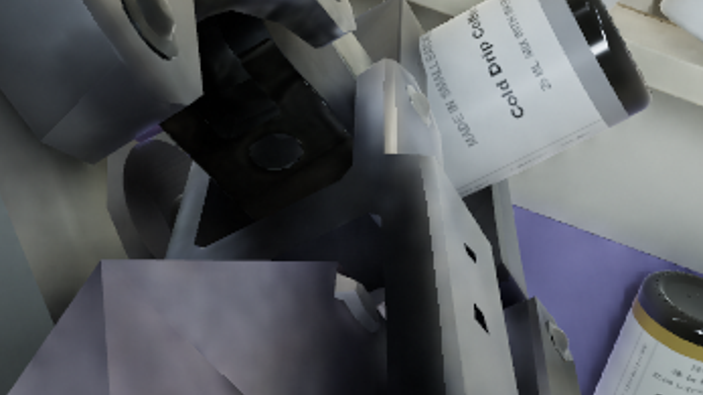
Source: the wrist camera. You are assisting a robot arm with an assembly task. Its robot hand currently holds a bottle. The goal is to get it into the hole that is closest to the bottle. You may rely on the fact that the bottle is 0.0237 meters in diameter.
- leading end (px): [201, 241]
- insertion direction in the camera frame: [-0.79, 0.42, 0.45]
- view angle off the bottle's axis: 65 deg
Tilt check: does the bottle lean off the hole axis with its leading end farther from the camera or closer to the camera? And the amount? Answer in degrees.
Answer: closer, 8 deg
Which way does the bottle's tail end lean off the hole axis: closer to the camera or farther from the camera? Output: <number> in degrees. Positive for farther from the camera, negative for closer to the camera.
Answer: 8
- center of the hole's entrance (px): [178, 209]
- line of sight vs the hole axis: 56 deg
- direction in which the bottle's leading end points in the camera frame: [-0.84, 0.45, 0.31]
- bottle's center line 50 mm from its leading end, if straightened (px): [476, 103]
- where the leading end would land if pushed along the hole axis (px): [195, 244]
